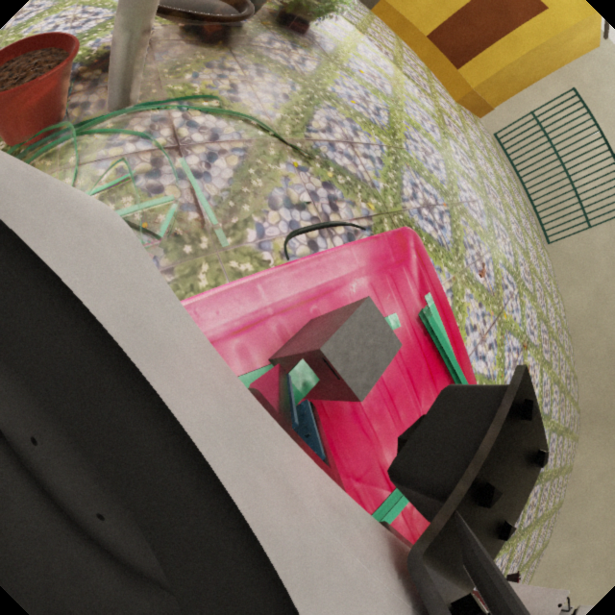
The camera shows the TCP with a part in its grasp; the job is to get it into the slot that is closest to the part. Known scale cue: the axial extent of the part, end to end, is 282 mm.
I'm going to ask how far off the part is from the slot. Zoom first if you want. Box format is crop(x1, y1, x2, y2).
crop(270, 300, 370, 400)
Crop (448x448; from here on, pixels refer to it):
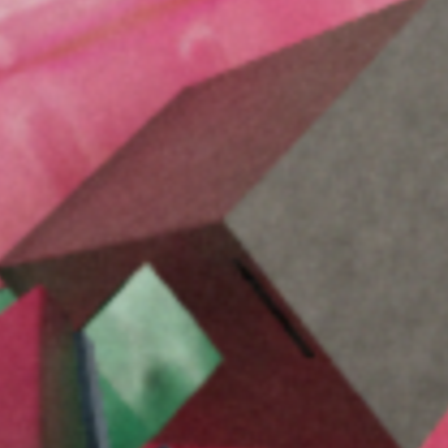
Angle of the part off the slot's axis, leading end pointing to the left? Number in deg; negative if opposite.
1
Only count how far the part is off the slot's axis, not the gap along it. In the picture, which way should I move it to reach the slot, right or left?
right
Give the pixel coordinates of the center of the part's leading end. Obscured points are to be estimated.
(183, 311)
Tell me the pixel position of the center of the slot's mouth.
(274, 309)
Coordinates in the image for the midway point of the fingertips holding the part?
(60, 438)
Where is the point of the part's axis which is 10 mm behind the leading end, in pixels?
(133, 367)
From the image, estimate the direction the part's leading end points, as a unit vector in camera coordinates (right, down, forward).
[0.59, -0.54, 0.60]
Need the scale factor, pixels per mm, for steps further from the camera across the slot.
3.7
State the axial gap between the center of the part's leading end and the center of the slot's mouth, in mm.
7.4
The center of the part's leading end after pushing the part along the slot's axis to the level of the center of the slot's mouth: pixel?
(221, 272)
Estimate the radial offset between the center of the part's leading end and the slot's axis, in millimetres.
8.2
